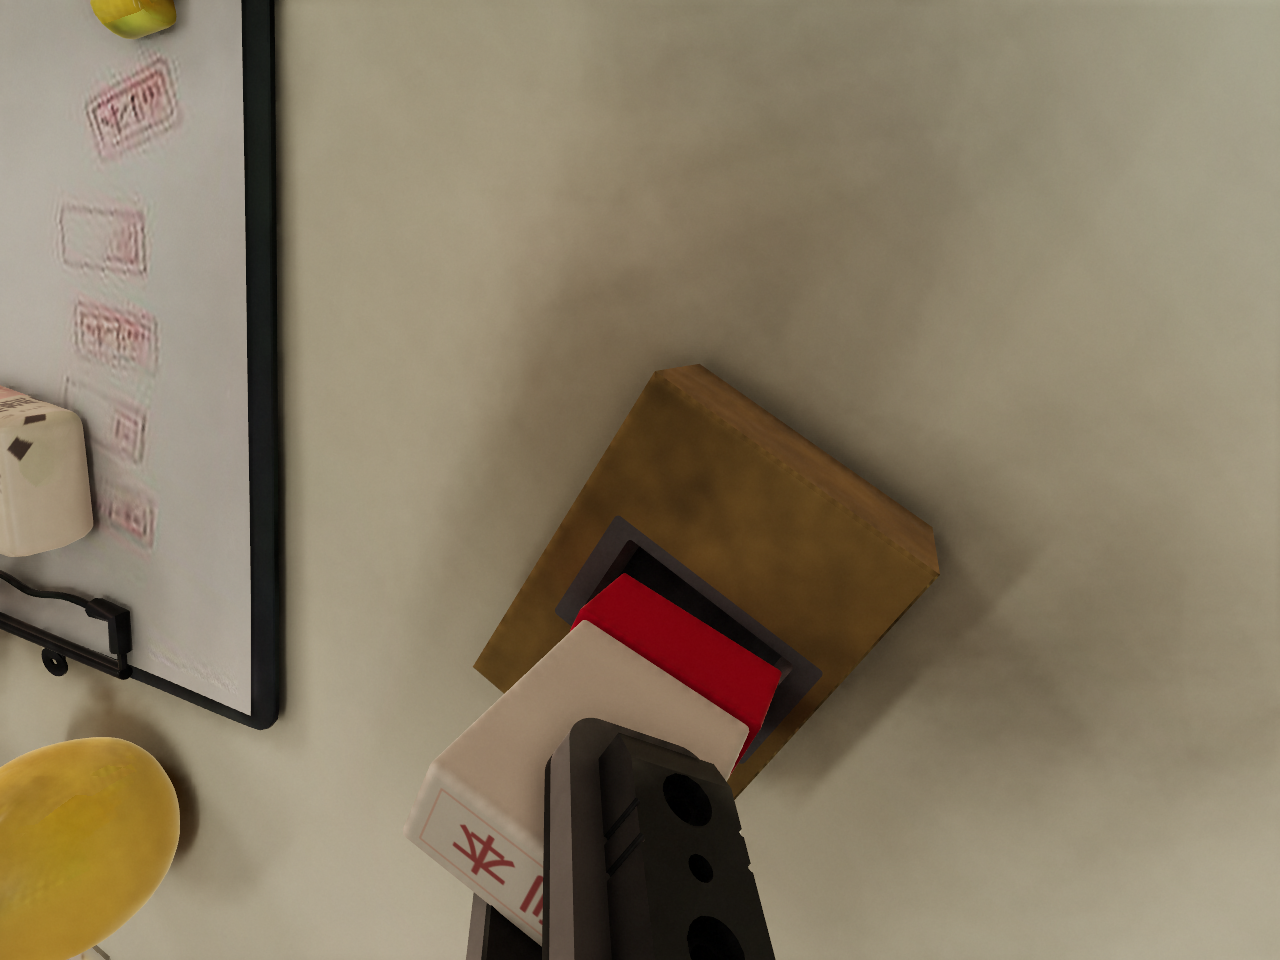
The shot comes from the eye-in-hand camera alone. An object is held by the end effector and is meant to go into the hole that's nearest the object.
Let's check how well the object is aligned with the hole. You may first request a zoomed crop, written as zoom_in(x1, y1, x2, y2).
zoom_in(440, 450, 950, 960)
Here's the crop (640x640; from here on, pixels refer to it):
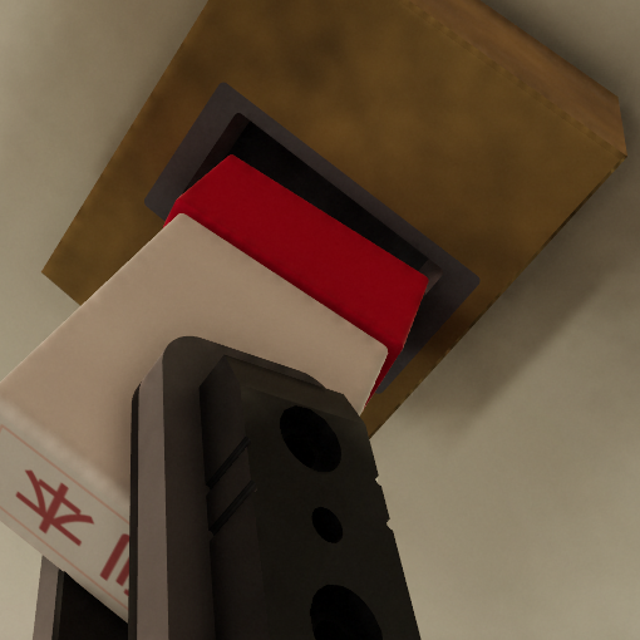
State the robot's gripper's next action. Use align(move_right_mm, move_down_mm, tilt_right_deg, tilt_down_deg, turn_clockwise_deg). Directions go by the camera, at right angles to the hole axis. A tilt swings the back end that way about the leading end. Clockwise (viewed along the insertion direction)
align(-2.0, -0.5, 1, 0, 7)
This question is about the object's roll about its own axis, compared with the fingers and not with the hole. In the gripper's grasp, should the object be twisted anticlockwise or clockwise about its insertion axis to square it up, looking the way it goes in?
Clockwise
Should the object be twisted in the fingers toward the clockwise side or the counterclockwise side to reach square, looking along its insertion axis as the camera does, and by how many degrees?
the clockwise side, 8 degrees
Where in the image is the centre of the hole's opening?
[301, 238]
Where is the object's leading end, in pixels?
[303, 255]
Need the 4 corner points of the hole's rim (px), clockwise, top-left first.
[237, 110], [445, 271], [364, 365], [171, 209]
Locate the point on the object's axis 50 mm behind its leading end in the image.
[163, 451]
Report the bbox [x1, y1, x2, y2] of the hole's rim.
[171, 110, 445, 365]
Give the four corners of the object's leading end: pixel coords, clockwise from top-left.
[231, 151], [431, 277], [377, 361], [189, 236]
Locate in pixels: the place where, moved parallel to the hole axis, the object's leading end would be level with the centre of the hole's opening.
[312, 243]
